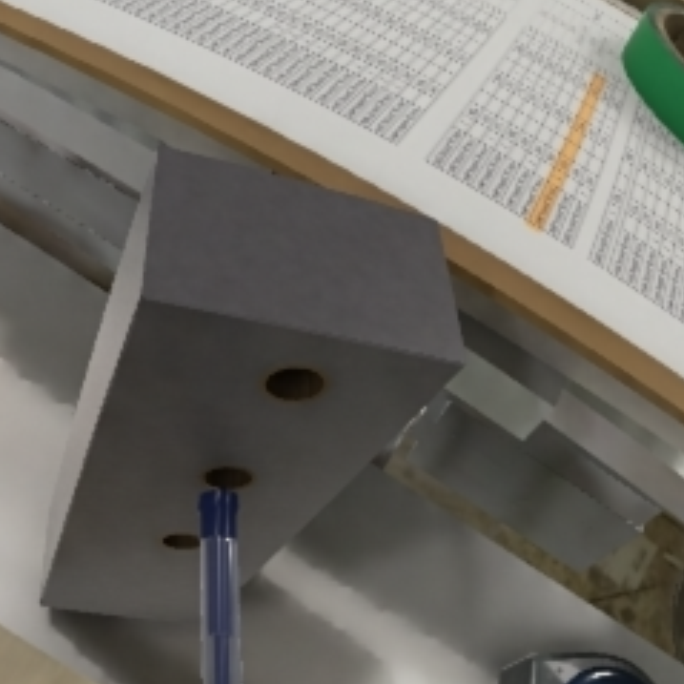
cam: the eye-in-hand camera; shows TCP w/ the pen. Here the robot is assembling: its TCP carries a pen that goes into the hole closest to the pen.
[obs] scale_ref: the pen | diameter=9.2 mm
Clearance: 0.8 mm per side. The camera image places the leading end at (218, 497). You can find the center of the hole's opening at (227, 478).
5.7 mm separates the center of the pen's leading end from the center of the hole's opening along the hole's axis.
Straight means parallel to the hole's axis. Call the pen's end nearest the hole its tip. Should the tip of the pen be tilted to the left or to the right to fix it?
The tip should be tilted to the right.
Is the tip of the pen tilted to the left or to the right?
The tip is tilted to the left.
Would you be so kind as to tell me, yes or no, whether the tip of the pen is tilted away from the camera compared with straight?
No
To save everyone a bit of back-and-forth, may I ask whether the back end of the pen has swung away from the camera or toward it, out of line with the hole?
Away
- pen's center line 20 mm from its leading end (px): (219, 588)
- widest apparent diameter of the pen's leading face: 42 px
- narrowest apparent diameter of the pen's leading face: 15 px
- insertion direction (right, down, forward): [-0.02, -0.84, 0.53]
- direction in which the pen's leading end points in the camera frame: [-0.04, -0.88, 0.47]
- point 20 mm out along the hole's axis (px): (227, 563)
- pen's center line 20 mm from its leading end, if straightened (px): (217, 586)
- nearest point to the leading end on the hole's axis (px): (227, 501)
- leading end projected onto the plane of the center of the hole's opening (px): (218, 473)
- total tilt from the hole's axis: 5°
